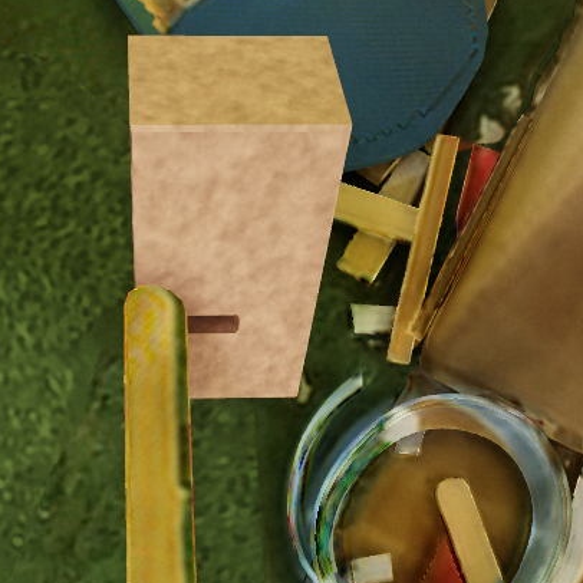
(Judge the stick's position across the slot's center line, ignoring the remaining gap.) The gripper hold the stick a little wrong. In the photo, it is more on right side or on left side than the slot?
Left side

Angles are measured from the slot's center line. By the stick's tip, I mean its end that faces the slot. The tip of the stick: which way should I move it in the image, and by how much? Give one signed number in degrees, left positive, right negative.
2°

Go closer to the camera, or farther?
Farther.

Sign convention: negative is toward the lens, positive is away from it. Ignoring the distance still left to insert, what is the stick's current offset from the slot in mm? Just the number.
-10

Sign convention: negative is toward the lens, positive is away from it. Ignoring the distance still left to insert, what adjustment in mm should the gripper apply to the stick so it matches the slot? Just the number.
10

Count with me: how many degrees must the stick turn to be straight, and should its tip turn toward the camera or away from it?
16 degrees, away from the camera.

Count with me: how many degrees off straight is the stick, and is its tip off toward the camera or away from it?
16 degrees, toward the camera.

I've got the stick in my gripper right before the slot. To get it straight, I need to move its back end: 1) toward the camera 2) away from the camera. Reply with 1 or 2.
1

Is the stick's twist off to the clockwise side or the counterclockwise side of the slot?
clockwise
